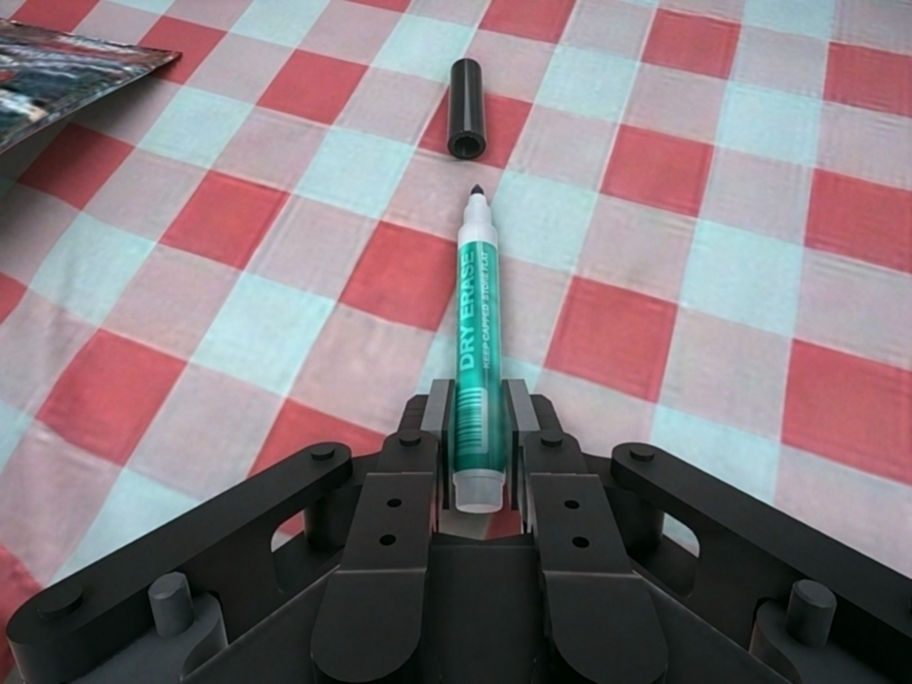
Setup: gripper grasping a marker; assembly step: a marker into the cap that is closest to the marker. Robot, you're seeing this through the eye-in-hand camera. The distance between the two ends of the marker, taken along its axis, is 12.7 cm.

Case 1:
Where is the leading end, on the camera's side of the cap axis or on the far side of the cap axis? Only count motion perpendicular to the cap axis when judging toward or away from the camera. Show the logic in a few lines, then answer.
Leading end at (477, 185), cap at (466, 146)
Gap along the axis ≈ 18.4 mm
Pushed straight in, it lands at (476, 150)
Its miss has a component of 3.9 px away from the camera
Scale that way ≈ 1.78 px/mm
Offset = 3.9 / 1.78 = 2.2 mm
Final answer: far side

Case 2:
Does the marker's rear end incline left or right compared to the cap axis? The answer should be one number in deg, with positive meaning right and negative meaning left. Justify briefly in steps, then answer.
Leading end at (477, 185)
50 mm back along its center line: (477, 284)
If it were straight, that would be at (479, 293)
The difference has a component of 1.3 px left
At about 2.77 px/mm, that's 1.3 / 2.77 = 0.5 mm
Its rear end leans asin(0.5 / 50) = 1° that way, so its leading end points right
Final answer: -1

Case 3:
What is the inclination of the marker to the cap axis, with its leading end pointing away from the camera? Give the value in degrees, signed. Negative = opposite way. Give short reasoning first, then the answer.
If it were straight, the marker would be seen about 50° from end-on
It's seen about 42° from end-on
Its rear end leans 50 - 42 = 8° towards the camera, so its leading end points away from the camera
Final answer: 8
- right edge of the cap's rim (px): (479, 146)
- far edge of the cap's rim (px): (466, 156)
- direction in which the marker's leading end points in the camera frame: [0.02, -0.86, 0.50]
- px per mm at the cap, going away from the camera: 1.8
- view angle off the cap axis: 46 degrees
